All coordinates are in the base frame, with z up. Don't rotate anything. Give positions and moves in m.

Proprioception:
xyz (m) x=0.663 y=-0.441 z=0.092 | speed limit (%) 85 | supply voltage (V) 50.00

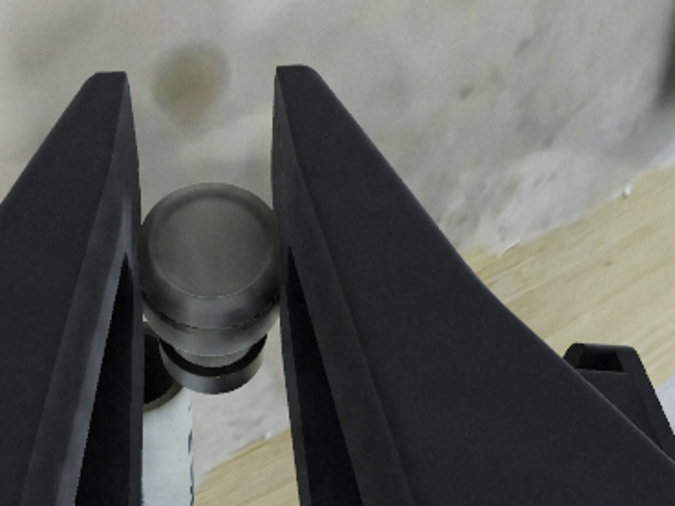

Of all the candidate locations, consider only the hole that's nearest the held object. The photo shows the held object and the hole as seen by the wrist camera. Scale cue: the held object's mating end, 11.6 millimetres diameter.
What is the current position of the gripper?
x=0.663 y=-0.441 z=0.092
